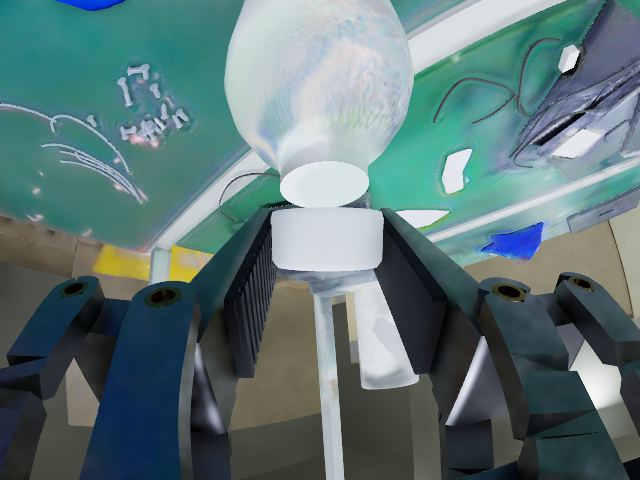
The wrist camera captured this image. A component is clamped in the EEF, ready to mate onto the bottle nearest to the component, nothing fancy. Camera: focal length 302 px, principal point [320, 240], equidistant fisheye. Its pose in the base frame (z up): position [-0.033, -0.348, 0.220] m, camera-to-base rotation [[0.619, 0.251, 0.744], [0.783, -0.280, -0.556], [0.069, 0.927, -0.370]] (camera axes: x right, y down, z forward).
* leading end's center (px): [327, 213]
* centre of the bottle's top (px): [324, 187]
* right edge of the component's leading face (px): [382, 213]
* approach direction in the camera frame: [-0.07, -0.93, 0.37]
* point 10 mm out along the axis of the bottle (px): [327, 214]
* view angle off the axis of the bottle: 58°
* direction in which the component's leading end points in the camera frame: [0.00, -1.00, 0.00]
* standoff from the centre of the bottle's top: 9.7 mm
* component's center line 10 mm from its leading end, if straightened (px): [329, 242]
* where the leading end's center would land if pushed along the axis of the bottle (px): [324, 187]

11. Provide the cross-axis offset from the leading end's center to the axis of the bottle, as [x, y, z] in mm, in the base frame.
[0.1, -0.1, 0.0]

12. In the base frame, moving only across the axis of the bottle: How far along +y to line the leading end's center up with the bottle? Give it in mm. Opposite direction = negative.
-0.1

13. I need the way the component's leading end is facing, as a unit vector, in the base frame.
[-0.25, 0.28, -0.93]

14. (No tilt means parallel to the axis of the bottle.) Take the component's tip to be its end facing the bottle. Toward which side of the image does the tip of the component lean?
Right

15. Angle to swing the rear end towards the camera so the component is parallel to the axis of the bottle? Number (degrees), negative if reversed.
22

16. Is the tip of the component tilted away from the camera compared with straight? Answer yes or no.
no

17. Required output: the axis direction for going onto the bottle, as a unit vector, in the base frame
[0.00, 0.00, -1.00]
